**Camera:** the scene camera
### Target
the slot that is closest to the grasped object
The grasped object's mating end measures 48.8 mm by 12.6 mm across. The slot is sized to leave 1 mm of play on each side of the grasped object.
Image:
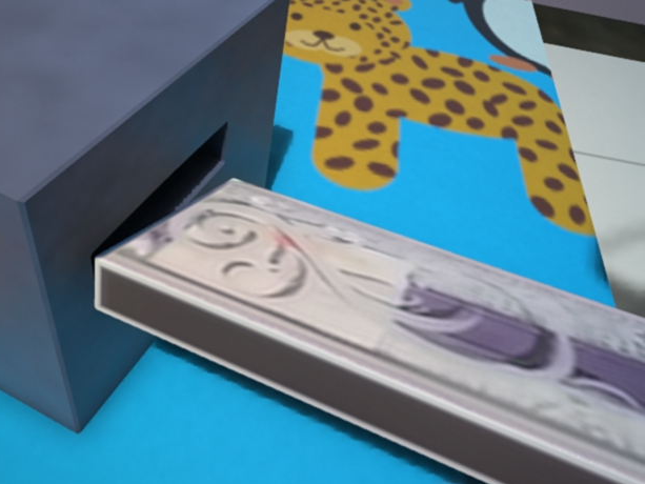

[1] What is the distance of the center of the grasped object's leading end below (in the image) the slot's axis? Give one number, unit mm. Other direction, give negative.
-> +6.0

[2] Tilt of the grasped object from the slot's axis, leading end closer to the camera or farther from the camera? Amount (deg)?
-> Farther, 6.3 degrees

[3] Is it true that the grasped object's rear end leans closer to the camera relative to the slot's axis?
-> Yes

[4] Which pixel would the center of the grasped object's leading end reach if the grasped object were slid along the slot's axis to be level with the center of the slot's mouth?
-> (147, 222)

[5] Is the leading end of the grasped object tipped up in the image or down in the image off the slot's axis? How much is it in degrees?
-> Down, 4.2 degrees

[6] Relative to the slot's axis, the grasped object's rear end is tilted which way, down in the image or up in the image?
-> Up

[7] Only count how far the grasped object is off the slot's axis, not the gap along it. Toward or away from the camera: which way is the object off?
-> Toward the camera

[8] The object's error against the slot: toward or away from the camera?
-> Toward

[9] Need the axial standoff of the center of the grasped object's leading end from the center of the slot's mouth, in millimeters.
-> 6.1 mm

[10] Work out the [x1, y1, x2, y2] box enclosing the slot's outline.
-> [90, 119, 228, 299]

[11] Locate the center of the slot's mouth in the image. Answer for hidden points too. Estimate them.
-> (167, 202)

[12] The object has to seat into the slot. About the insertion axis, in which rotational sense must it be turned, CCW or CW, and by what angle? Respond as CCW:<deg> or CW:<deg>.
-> CCW:17.7

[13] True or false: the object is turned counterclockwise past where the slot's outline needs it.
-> False

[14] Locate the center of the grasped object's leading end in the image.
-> (172, 234)
